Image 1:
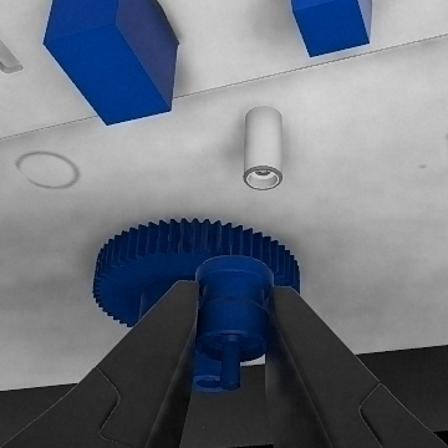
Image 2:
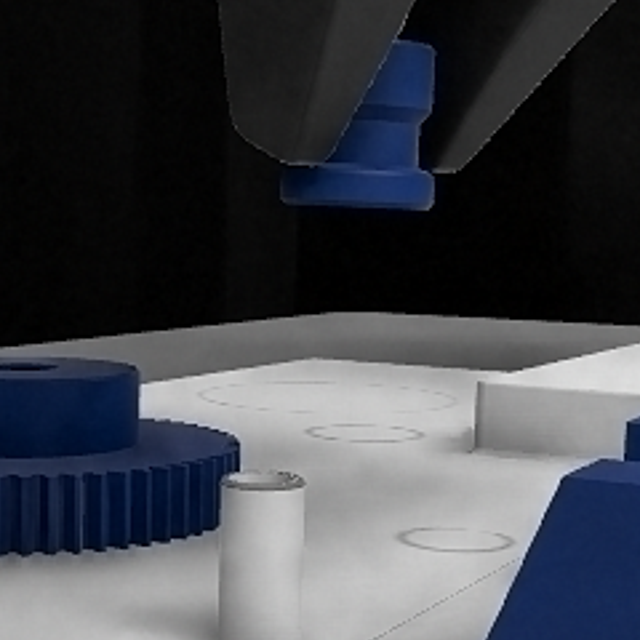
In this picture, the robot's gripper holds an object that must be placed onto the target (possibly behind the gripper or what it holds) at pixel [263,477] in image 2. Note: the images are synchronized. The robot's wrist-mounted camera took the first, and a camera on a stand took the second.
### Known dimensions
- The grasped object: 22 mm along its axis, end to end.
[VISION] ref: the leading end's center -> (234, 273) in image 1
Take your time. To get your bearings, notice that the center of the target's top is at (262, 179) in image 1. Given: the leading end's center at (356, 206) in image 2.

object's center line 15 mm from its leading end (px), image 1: (231, 347)
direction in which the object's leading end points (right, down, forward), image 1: [0.04, -0.84, 0.54]
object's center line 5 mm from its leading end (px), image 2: (359, 153)
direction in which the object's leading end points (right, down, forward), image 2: [-0.05, 0.99, 0.13]
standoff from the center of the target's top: 26.6 mm
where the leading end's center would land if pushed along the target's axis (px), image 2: (348, 482)
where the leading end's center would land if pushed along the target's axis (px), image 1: (238, 159)
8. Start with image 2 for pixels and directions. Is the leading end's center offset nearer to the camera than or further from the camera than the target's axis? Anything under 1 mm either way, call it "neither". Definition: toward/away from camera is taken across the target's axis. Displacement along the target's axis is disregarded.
nearer
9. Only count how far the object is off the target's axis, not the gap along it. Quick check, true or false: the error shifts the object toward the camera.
True
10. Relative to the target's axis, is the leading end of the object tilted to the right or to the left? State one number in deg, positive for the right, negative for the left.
-1
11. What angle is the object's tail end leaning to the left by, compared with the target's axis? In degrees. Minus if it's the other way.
-1
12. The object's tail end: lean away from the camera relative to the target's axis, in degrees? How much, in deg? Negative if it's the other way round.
-1
